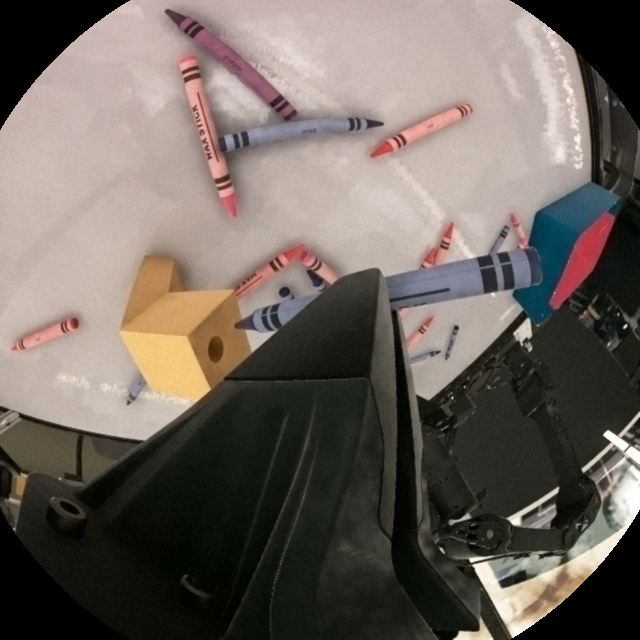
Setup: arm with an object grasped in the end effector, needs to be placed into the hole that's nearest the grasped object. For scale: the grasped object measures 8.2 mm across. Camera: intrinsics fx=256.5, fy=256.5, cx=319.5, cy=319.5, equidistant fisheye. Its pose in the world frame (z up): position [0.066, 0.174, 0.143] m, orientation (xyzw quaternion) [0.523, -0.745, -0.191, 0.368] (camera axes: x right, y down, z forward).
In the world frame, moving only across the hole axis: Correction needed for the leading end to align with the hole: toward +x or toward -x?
-x
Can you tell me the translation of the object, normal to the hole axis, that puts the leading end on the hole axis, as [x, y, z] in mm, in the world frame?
[-3.5, 4.3, 7.4]
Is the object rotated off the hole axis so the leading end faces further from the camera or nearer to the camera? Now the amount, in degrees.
further, 22°
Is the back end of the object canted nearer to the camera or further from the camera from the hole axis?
nearer
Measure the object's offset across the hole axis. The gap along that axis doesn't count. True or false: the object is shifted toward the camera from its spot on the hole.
False
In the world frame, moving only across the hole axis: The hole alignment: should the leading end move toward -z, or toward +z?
+z
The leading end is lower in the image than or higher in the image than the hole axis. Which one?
higher
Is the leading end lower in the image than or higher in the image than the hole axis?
higher
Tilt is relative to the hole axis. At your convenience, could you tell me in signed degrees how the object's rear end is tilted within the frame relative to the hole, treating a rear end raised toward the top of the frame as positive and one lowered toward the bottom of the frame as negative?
+8°
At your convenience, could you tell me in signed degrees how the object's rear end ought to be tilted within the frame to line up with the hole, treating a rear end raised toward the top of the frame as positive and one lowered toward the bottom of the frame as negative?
-8°
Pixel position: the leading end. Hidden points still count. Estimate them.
(236, 326)
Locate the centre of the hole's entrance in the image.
(216, 349)
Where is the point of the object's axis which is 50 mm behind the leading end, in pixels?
(361, 299)
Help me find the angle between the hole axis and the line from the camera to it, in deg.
55°
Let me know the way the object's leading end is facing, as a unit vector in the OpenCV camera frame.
[-0.82, 0.15, 0.55]
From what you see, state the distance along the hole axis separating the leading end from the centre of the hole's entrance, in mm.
7.2 mm
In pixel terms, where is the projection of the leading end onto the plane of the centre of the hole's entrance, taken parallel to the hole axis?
(220, 325)
